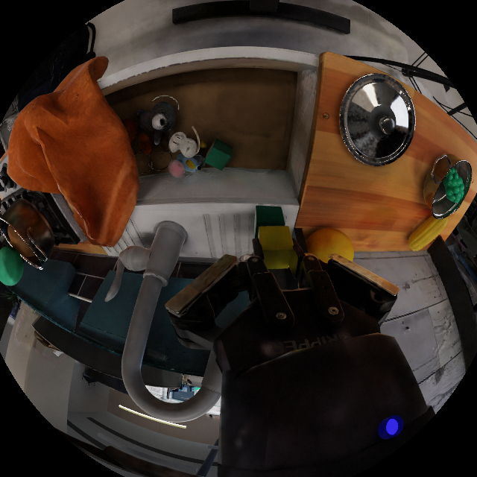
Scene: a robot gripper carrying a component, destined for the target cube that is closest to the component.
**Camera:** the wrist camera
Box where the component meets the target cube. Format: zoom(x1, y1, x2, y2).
zoom(220, 180, 320, 280)
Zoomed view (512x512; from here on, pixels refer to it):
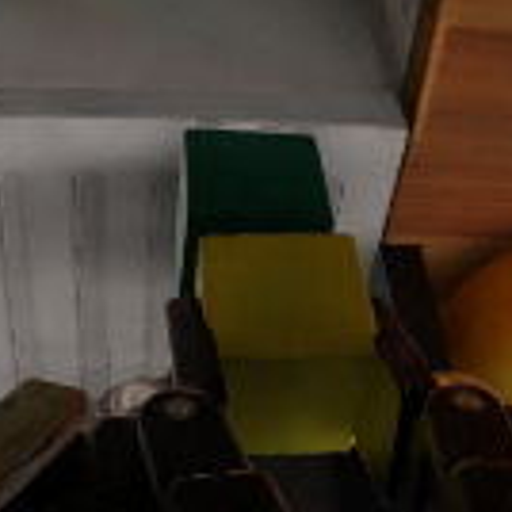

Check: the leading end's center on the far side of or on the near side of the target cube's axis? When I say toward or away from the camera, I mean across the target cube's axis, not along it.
Near side

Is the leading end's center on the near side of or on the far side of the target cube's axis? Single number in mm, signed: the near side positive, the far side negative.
6.5

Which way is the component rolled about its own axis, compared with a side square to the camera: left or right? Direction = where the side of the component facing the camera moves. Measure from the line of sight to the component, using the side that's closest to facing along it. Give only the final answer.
Right

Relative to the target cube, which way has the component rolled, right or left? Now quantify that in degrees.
3 degrees left
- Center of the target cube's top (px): (254, 271)
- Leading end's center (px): (270, 286)
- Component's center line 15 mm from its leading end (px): (279, 347)
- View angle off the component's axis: 48 degrees
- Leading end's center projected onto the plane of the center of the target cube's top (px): (265, 247)
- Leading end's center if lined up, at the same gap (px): (258, 310)
